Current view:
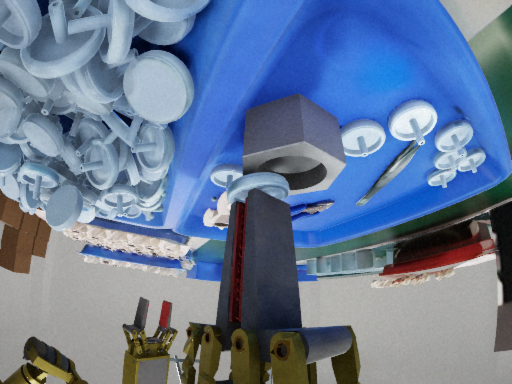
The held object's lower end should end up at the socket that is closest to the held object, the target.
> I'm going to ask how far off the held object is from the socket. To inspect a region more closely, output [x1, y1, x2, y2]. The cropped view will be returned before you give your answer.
[120, 60, 350, 290]
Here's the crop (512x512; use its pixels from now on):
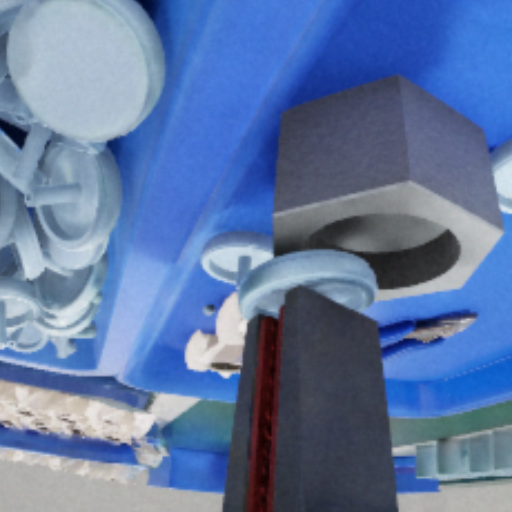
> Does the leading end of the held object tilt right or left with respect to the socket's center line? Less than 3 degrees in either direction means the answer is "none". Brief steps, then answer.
Leading end at [305, 281]
10 mm back along its center line: [311, 321]
If it were straight, that would be at [303, 321]
The difference has a component of 7.5 px right
At about 4.42 px/mm, that's 7.5 / 4.42 = 1.7 mm
Its back end leans asin(1.7 / 10) = 10° that way, so its leading end points left
Final answer: Left
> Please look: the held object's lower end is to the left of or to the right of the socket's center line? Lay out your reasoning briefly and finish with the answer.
Leading end at [305, 281], socket at [381, 257]
Gap along the axis ≈ 5.4 mm
Pushed straight in, it lands at [306, 260]
Its miss has a component of 75.0 px left
Scale that way ≈ 4.25 px/mm
Offset = 75.0 / 4.25 = 17.6 mm
Final answer: Left
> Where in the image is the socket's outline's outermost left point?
[300, 256]
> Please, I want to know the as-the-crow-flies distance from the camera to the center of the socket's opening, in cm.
11.6 cm
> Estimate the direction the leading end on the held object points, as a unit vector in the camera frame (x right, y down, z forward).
[-0.13, -0.91, 0.39]
